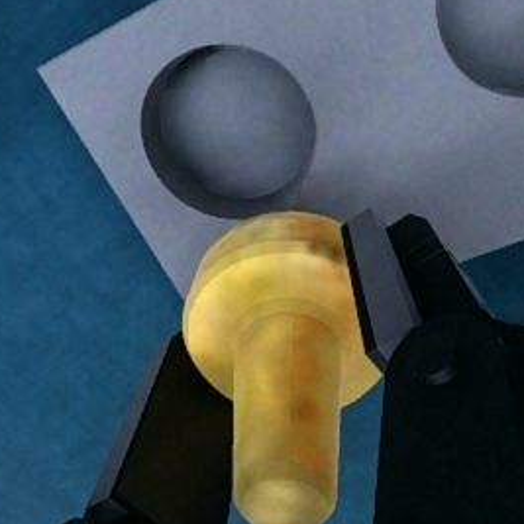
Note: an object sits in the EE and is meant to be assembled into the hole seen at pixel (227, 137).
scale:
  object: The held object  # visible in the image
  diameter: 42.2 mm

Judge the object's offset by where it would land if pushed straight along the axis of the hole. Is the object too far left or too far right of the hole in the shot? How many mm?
Right, 24.8 mm

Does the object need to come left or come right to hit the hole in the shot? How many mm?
Left, 24.8 mm

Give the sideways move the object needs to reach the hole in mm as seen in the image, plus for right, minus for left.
-24.8 mm

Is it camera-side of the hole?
No.

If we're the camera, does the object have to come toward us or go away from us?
toward us
